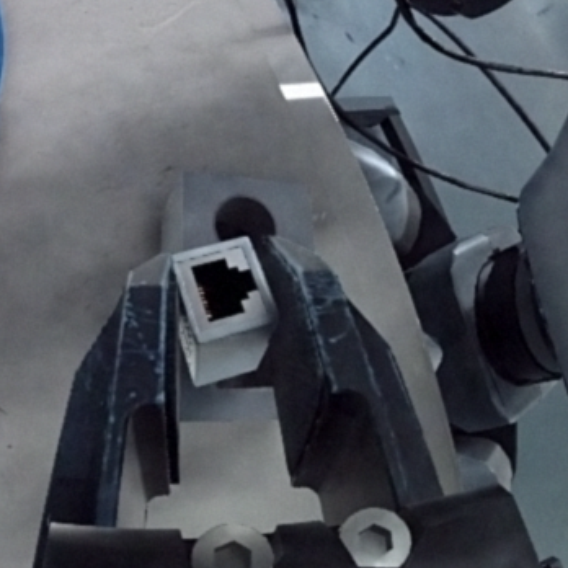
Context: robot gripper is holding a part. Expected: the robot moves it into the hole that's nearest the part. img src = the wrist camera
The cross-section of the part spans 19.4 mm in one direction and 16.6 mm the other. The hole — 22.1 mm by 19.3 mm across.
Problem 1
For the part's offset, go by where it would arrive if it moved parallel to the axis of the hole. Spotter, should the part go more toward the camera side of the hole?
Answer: No
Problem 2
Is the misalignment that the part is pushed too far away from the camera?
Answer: No
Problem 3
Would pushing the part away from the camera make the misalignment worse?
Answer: No
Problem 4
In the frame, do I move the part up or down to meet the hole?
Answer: down
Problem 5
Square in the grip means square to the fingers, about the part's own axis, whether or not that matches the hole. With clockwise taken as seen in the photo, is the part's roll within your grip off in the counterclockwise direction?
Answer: Yes
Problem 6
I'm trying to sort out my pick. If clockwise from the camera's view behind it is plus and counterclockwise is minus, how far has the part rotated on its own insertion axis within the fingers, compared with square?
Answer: -15.2°
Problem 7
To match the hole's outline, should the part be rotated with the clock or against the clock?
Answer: with
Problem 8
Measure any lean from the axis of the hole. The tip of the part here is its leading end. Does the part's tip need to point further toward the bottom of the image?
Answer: No
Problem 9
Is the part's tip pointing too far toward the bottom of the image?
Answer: Yes
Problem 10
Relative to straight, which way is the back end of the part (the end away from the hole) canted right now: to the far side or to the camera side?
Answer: Camera side
